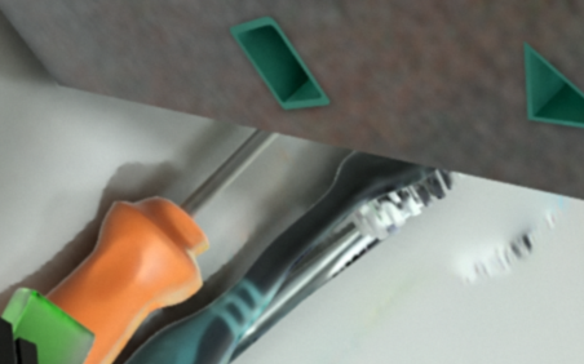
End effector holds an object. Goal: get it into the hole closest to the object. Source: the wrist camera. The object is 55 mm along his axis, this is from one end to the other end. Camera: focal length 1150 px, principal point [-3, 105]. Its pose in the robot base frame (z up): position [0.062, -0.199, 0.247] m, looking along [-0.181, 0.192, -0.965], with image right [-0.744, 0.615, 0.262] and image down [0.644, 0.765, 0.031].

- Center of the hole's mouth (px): [278, 65]
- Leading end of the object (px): [58, 306]
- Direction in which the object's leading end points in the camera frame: [0.48, -0.84, 0.26]
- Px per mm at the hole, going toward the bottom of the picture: 9.1
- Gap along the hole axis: 36.1 mm
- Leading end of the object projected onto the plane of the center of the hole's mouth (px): [295, 85]
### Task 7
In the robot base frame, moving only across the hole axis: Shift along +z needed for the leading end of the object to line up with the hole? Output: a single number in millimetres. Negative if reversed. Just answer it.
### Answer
-0.6
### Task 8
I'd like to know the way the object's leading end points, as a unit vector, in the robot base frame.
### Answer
[-0.94, -0.30, -0.15]
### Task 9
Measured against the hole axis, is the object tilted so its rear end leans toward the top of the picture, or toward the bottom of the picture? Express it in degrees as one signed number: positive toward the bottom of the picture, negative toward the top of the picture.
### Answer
+19.1
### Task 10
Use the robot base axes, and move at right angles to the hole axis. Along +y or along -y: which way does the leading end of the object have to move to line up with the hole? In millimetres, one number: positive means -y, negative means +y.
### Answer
+2.8
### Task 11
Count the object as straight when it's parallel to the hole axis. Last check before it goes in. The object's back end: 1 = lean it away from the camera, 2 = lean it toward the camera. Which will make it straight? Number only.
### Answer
1
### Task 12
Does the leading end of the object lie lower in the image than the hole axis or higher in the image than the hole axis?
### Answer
Lower
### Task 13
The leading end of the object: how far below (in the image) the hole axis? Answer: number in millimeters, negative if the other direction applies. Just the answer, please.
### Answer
+2.8
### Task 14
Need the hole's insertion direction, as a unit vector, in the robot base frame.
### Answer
[-1.00, -0.01, 0.00]
